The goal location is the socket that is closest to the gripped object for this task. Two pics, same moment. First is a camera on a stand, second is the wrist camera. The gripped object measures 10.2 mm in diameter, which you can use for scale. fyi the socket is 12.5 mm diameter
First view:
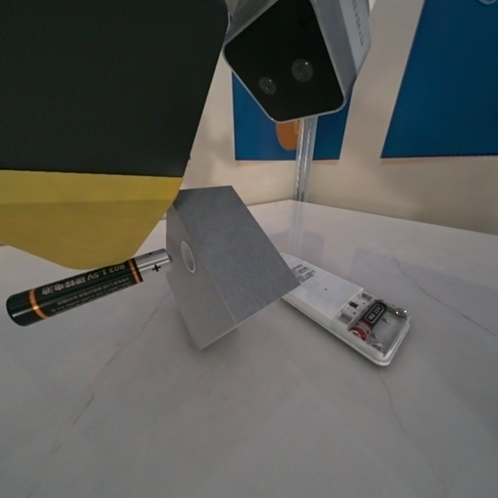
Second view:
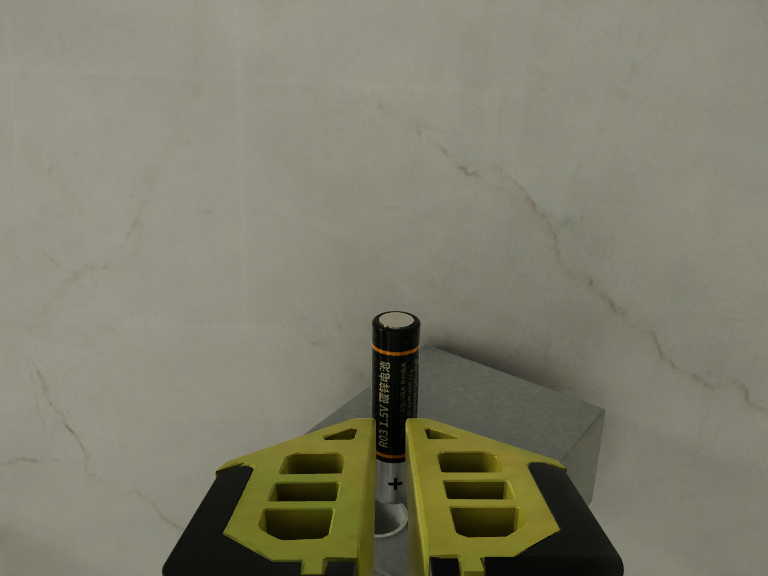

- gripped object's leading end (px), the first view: [171, 258]
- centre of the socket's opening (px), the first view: [187, 257]
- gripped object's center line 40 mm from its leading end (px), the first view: [39, 303]
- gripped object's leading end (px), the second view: [392, 495]
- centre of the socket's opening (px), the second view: [377, 515]
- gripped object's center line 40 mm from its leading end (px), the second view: [395, 339]
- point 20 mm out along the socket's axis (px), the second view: [377, 445]
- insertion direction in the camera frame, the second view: [-0.01, 0.89, 0.45]
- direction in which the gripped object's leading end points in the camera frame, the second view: [-0.02, 0.92, 0.40]
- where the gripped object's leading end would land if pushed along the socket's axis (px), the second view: [391, 515]
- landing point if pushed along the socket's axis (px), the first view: [184, 254]

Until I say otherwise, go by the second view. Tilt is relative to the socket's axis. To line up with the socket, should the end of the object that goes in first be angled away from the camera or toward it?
away

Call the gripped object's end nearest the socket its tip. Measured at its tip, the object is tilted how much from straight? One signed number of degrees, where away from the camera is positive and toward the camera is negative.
-3°

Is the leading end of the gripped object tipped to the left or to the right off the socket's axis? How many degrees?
0°

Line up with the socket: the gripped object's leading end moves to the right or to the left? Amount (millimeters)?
left, 3.4 mm
